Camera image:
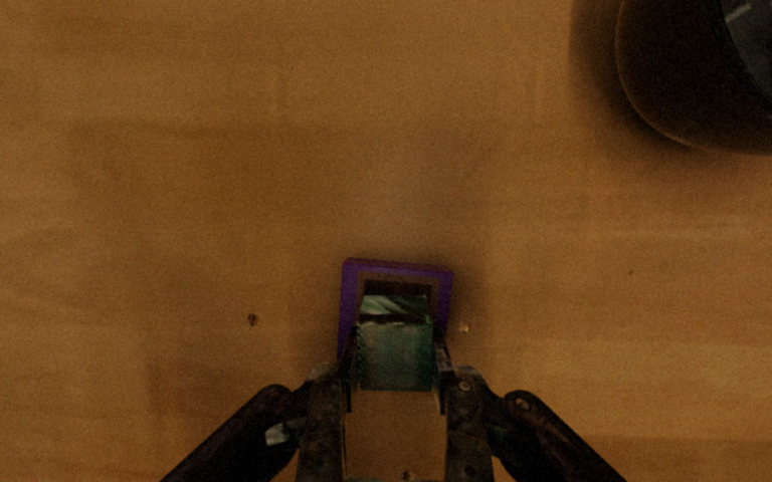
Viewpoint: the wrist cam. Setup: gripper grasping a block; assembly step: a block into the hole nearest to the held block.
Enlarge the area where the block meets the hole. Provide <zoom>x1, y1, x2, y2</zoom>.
<zoom>290, 250, 450, 410</zoom>
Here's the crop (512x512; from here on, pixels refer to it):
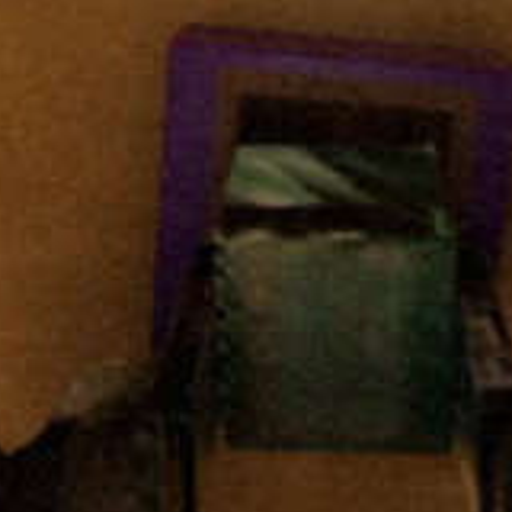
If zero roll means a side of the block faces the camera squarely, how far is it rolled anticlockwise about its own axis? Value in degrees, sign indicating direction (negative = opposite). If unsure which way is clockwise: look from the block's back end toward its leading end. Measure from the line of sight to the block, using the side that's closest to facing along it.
1
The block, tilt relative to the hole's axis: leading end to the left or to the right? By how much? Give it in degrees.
Right, 2°
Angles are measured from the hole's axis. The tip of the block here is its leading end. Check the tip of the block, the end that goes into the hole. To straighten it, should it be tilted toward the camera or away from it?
Away from it
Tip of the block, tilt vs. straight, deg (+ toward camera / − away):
7°
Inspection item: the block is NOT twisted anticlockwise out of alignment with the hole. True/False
False
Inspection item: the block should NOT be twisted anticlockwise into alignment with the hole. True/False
True
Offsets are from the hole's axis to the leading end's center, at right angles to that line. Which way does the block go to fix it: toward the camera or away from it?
Toward the camera, 2.5 mm.
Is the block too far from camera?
Yes
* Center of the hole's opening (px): (337, 214)
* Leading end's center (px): (338, 238)
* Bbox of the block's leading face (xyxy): [238, 143, 437, 328]
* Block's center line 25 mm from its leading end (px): (338, 330)
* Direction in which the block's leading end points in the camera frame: [0.05, -0.23, 0.97]
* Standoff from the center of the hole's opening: 5.1 mm
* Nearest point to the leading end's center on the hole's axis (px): (338, 226)
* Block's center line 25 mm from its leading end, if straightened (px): (341, 312)
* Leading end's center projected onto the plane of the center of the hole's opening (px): (338, 226)
